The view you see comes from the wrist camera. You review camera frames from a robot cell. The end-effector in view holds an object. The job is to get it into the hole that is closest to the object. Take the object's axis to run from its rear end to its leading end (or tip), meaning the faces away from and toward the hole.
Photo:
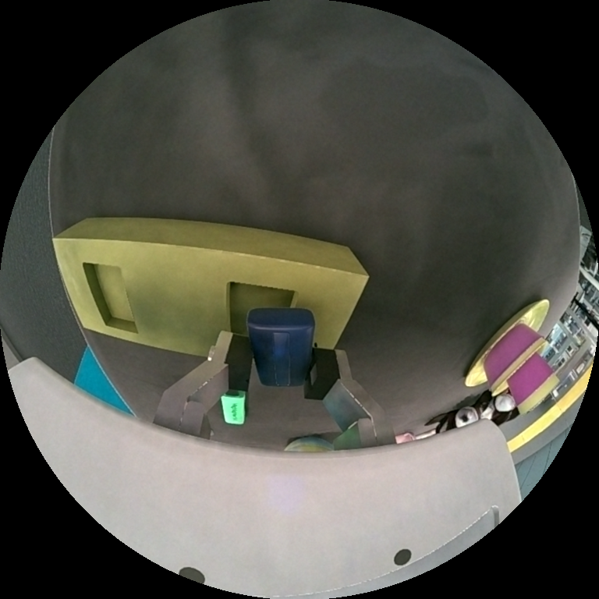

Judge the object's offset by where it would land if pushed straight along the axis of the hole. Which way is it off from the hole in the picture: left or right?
Right
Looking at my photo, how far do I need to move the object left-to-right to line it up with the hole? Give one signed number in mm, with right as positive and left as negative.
-11 mm
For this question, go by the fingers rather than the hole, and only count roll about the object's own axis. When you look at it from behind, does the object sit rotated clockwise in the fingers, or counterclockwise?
counterclockwise
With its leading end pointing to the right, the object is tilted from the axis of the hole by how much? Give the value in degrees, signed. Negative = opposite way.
4
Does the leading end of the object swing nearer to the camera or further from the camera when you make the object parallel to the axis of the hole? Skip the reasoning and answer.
nearer
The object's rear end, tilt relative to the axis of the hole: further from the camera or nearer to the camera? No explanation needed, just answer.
nearer
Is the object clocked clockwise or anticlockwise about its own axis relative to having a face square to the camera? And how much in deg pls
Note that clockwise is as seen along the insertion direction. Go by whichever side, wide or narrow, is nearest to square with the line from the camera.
anticlockwise, 3°
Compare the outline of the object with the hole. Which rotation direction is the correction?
Clockwise
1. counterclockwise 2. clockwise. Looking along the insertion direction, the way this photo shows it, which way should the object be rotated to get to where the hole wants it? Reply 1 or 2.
2
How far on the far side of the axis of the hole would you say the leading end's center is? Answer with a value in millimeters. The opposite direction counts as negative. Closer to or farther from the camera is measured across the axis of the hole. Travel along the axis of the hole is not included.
4
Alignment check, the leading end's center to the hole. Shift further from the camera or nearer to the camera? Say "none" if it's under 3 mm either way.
nearer
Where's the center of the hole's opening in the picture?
(257, 325)
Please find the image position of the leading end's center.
(281, 340)
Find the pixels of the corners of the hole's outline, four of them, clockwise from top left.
(226, 280), (299, 291), (280, 356), (225, 350)
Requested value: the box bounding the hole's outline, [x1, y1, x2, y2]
[225, 280, 299, 356]
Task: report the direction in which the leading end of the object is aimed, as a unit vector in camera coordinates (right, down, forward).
[-0.03, -0.54, 0.84]
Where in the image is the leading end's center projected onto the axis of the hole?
(256, 334)
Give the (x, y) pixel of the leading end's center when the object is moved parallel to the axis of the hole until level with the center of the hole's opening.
(281, 331)
